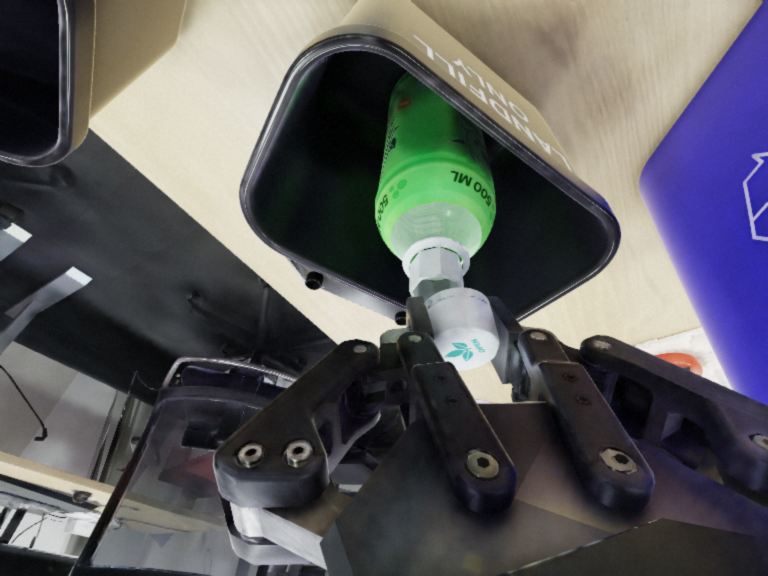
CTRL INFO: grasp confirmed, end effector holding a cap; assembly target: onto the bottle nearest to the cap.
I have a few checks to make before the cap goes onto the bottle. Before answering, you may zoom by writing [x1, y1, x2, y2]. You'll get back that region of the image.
[380, 250, 520, 390]
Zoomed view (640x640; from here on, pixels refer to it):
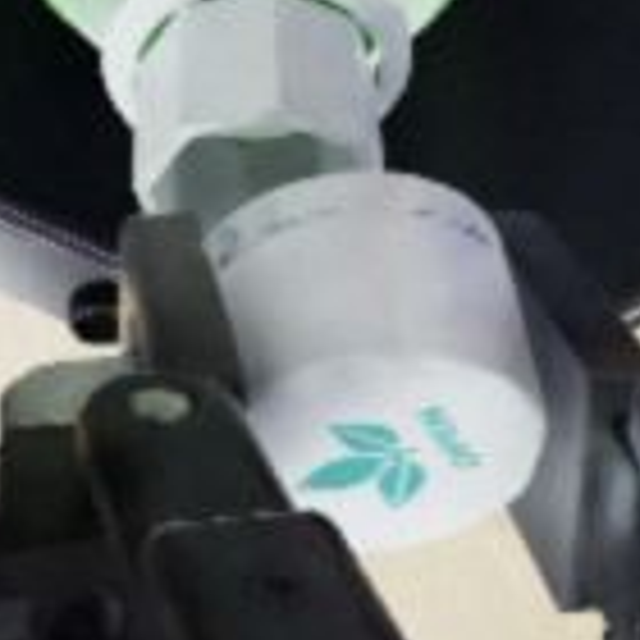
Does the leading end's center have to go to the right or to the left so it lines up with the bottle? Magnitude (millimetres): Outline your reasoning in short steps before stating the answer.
Leading end at [340, 279], bottle at [259, 197]
Gap along the axis ≈ 9.1 mm
Pushed straight on, it lands at [335, 206]
Its miss has a component of 75.4 px to the right
Scale that way ≈ 10.42 px/mm
Offset = 75.4 / 10.42 = 7.2 mm
Final answer: 7.2 mm left
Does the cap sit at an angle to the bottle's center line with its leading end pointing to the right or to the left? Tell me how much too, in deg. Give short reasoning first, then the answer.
Leading end at [340, 279]
20 mm back along its center line: [375, 455]
If it were straight, that would be at [353, 459]
The difference has a component of 22.0 px to the right
At about 11.87 px/mm, that's 22.0 / 11.87 = 1.9 mm
Its tail end leans asin(1.9 / 20) = 5° that way, so its leading end points to the left
Final answer: 5 degrees left
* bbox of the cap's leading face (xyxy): [184, 168, 501, 375]
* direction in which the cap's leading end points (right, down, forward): [-0.02, -0.71, 0.70]
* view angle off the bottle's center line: 48 degrees
